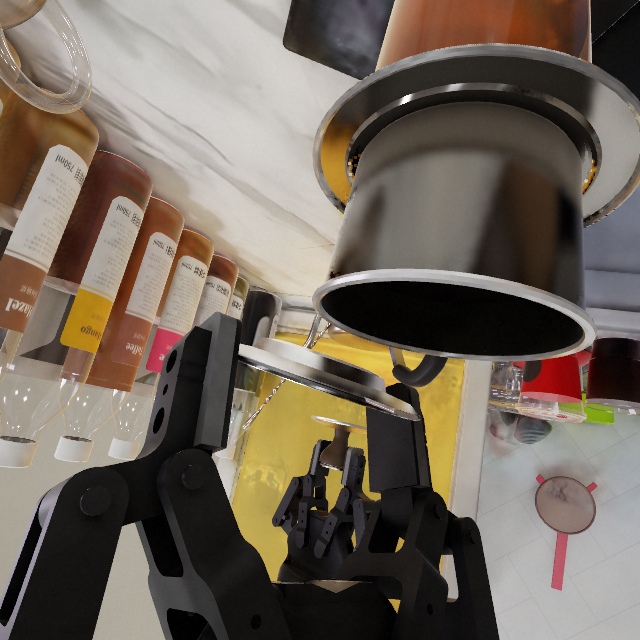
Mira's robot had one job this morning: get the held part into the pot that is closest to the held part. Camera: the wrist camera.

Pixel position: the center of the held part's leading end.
(323, 355)
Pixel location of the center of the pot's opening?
(439, 329)
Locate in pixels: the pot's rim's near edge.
(470, 287)
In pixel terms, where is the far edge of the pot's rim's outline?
(421, 352)
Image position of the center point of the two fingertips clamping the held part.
(315, 361)
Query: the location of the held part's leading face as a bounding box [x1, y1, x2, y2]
[262, 334, 385, 376]
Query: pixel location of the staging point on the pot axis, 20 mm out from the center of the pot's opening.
(429, 399)
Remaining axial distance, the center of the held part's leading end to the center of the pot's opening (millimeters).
10 mm
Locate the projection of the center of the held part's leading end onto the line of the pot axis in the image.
(434, 364)
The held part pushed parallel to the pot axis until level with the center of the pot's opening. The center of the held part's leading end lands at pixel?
(329, 327)
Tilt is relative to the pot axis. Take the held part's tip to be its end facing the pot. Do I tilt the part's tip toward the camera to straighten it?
No.
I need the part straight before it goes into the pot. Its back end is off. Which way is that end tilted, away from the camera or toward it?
Away from the camera.
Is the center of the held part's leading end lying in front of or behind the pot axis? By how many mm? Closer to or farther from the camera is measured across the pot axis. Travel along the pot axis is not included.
behind, 22 mm
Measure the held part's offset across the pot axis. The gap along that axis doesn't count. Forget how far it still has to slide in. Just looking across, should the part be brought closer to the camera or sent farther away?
closer
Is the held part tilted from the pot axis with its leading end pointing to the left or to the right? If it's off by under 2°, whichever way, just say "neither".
right
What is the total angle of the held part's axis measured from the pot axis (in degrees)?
10.2°
